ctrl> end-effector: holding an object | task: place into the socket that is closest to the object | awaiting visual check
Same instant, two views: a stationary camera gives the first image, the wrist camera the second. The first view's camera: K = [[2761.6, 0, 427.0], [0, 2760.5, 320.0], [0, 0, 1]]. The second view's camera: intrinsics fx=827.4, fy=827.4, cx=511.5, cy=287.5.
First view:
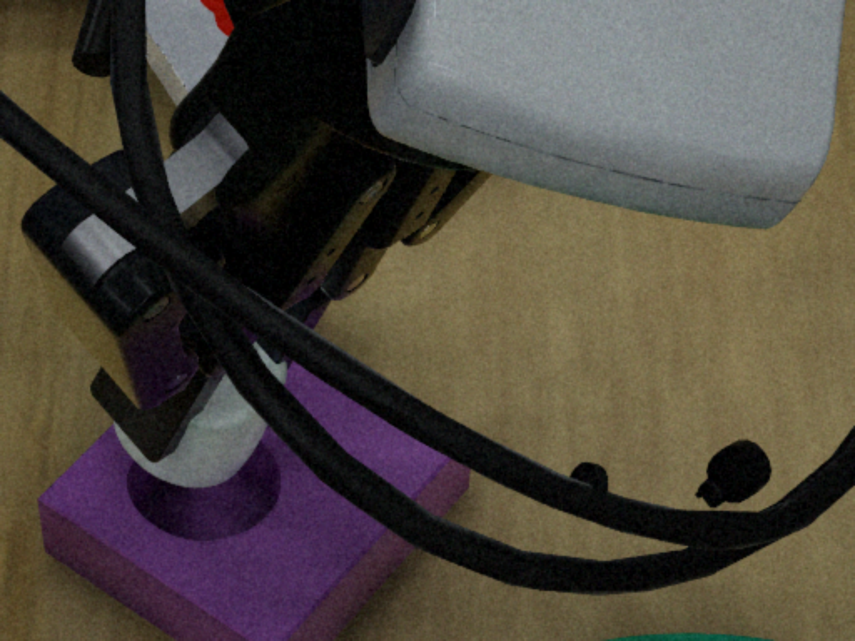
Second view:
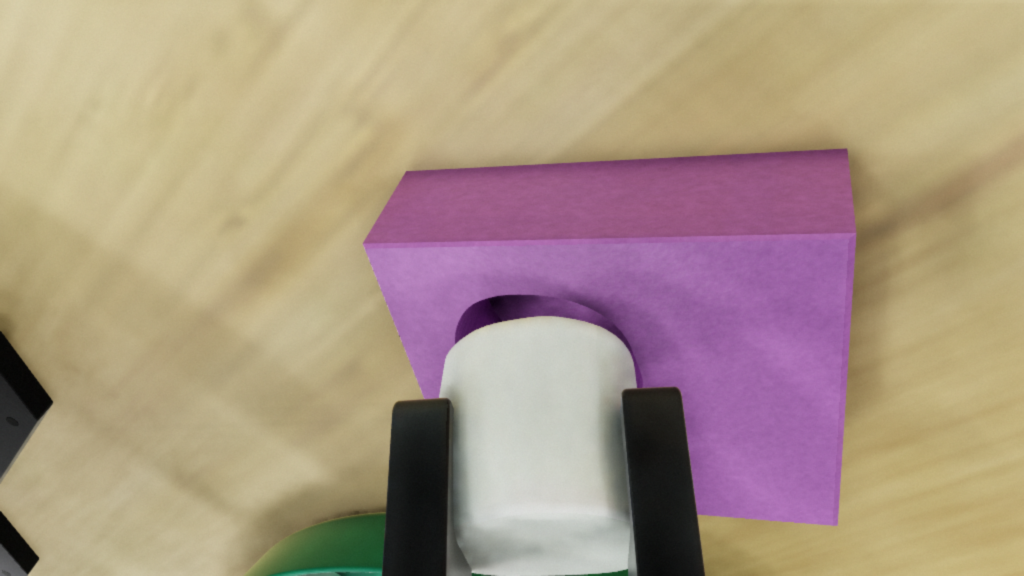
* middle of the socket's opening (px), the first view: [203, 482]
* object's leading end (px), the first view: [177, 436]
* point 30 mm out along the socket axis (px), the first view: [199, 398]
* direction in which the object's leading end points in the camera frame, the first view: [-0.38, 0.54, 0.76]
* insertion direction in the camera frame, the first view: [-0.03, 0.61, 0.79]
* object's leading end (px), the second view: [540, 357]
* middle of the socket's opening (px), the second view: [545, 367]
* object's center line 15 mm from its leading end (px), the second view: [543, 453]
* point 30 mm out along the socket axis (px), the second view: [499, 527]
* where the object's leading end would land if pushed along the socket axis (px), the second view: [549, 327]
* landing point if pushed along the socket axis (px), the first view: [178, 454]
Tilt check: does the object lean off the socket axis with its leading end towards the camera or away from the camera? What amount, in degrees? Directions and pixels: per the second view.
towards, 13.0°
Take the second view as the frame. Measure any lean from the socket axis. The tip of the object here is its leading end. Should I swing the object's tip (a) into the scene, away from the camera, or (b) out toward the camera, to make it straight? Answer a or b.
a
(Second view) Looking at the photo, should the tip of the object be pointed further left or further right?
It should be pointed further right.
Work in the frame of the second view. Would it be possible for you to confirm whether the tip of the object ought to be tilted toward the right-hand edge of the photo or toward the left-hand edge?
It ought to be tilted toward the right-hand edge.
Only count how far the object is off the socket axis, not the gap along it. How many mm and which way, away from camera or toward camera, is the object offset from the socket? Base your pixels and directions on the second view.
9 mm toward the camera.
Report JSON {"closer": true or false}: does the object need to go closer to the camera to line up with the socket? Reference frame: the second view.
{"closer": false}
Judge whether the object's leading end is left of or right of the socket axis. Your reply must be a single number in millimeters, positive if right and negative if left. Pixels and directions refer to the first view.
-5
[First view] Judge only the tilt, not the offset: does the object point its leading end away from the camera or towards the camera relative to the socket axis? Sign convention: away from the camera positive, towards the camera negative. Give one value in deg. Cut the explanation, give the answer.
4.6
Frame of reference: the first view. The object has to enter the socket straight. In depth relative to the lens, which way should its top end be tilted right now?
Away from the lens
